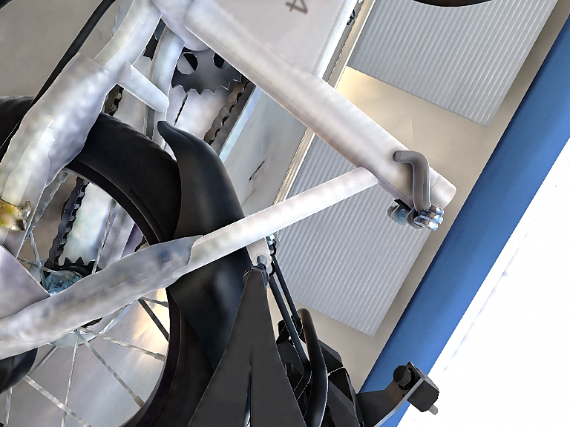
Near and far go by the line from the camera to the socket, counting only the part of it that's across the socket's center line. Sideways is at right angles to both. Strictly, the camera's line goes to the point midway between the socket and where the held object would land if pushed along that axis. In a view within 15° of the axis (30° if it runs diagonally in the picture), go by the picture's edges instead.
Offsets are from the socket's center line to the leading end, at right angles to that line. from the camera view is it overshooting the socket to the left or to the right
to the right

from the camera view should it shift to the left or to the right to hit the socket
to the left

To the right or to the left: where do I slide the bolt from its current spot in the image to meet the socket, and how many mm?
To the left, 1.7 mm

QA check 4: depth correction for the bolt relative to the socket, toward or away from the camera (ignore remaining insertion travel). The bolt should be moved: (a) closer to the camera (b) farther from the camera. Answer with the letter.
b

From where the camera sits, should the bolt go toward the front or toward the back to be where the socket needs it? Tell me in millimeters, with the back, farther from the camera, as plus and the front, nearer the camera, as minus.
+3.8 mm

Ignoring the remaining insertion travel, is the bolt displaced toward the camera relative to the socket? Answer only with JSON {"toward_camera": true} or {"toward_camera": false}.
{"toward_camera": true}
